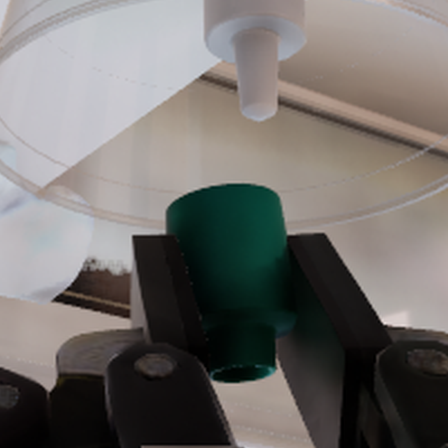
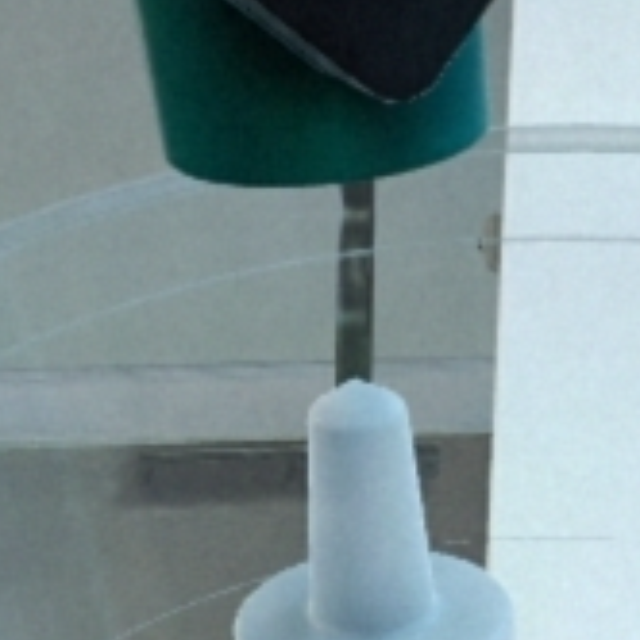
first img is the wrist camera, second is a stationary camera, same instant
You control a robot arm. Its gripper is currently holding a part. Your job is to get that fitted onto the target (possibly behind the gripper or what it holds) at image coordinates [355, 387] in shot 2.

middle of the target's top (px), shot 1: [259, 118]
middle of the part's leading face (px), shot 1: [221, 204]
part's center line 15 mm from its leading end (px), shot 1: [231, 294]
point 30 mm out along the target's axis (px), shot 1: [267, 288]
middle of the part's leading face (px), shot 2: [327, 146]
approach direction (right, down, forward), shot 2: [0.05, 0.82, 0.58]
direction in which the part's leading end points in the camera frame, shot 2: [0.11, 0.84, 0.53]
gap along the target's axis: 17.8 mm
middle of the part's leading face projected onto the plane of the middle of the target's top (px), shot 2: [351, 445]
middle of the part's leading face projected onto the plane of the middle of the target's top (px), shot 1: [219, 106]
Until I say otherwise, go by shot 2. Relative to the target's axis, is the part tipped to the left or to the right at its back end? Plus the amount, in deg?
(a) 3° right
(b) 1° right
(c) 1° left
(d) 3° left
d
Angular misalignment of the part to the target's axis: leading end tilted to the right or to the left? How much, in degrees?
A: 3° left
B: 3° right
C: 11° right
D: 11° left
B
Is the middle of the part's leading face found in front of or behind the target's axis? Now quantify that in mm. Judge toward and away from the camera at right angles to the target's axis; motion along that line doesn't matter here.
8.0 mm in front
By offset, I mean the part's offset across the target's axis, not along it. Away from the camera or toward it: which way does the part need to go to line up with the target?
away
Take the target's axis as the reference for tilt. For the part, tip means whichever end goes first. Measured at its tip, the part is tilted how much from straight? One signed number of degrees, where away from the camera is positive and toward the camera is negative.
-3°
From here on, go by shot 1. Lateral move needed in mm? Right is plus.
6.6 mm
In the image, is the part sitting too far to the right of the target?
No
